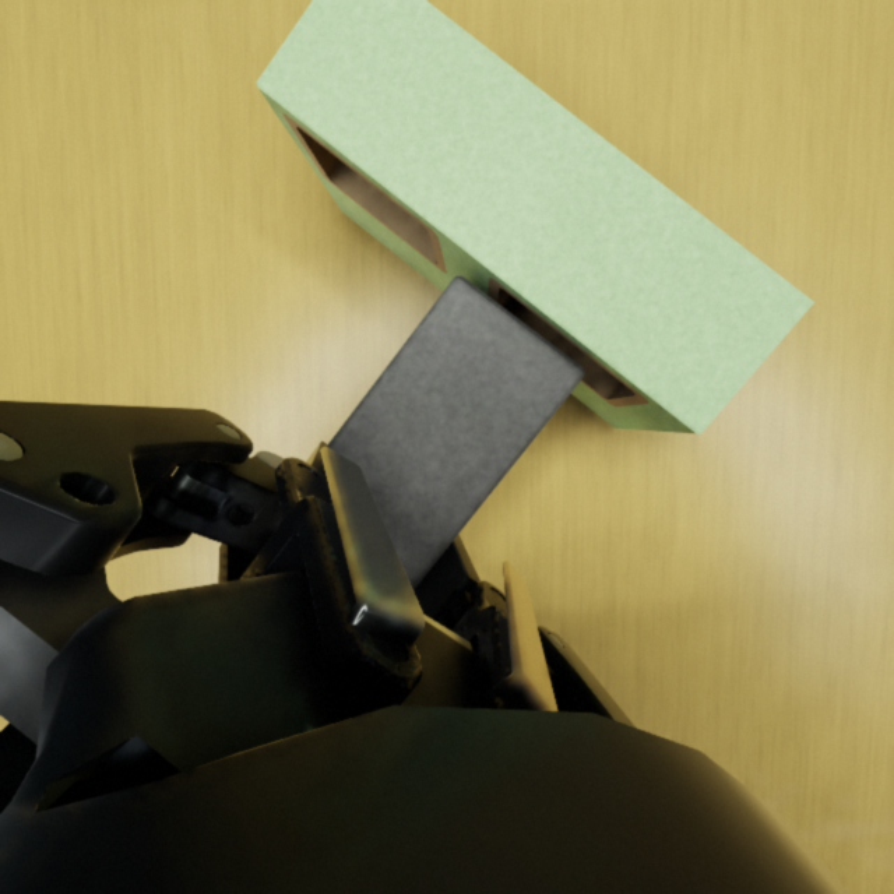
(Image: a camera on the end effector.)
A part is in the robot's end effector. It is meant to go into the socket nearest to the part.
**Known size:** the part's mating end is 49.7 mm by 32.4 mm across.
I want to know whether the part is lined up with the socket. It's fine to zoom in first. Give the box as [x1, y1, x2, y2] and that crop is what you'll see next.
[260, 210, 690, 640]
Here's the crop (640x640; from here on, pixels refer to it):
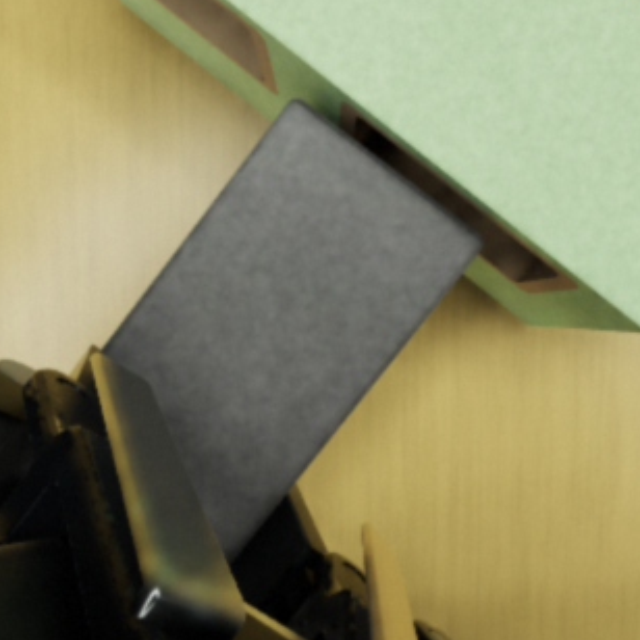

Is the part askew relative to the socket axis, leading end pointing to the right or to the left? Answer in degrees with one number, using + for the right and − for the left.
-1

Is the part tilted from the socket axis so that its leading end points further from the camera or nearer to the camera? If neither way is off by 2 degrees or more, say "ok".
ok

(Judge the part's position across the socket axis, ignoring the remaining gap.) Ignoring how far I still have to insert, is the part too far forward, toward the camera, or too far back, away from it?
It's too far back.

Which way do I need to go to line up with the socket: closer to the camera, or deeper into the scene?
Closer to the camera.

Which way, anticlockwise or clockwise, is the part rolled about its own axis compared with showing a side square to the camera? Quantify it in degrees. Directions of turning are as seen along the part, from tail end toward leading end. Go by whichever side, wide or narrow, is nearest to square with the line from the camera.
3 degrees anticlockwise

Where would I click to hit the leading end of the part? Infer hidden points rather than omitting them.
(385, 180)

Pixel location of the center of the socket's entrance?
(444, 207)

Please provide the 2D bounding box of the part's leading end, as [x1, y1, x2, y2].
[294, 90, 490, 253]

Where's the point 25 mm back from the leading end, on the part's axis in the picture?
(316, 269)

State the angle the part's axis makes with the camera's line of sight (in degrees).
78

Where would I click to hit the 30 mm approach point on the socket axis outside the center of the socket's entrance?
(356, 316)

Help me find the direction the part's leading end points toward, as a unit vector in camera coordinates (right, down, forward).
[0.61, -0.79, -0.08]

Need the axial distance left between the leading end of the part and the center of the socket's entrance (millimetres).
2.5

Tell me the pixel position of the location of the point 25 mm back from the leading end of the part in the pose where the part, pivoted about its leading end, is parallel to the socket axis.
(315, 268)
